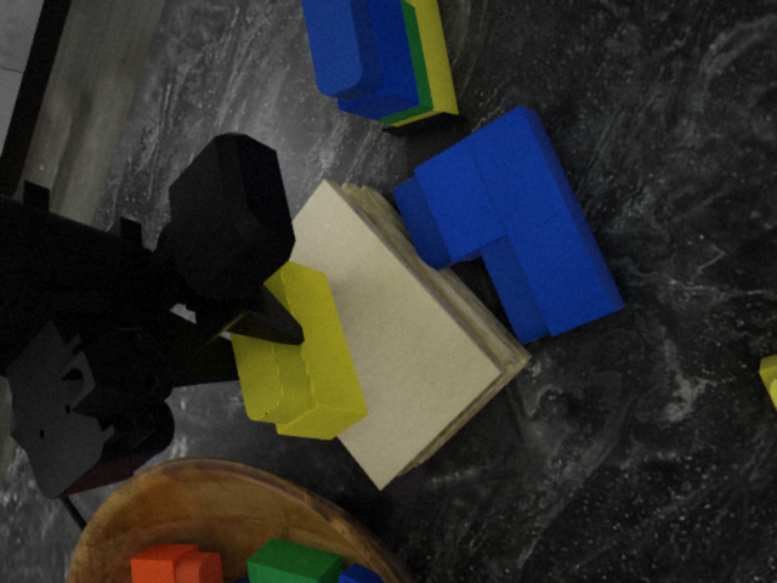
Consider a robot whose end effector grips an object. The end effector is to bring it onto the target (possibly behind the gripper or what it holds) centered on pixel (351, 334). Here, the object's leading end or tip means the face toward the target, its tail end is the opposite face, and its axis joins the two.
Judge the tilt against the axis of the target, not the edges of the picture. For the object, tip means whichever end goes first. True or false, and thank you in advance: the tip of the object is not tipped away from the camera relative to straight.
True
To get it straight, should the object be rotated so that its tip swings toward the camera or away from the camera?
Away from the camera
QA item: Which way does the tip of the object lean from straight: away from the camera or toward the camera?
The tip leans 7.6° toward the camera.
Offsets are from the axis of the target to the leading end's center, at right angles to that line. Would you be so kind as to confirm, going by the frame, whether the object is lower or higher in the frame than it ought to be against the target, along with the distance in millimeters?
Lower, 7.7 mm
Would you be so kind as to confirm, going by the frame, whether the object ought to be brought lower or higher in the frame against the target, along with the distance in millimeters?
Higher, 7.7 mm
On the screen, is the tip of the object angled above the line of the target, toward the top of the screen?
No
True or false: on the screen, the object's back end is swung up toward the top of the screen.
True
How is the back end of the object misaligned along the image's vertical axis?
Tilted up
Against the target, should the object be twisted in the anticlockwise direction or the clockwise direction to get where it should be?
anticlockwise
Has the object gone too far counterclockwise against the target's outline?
No
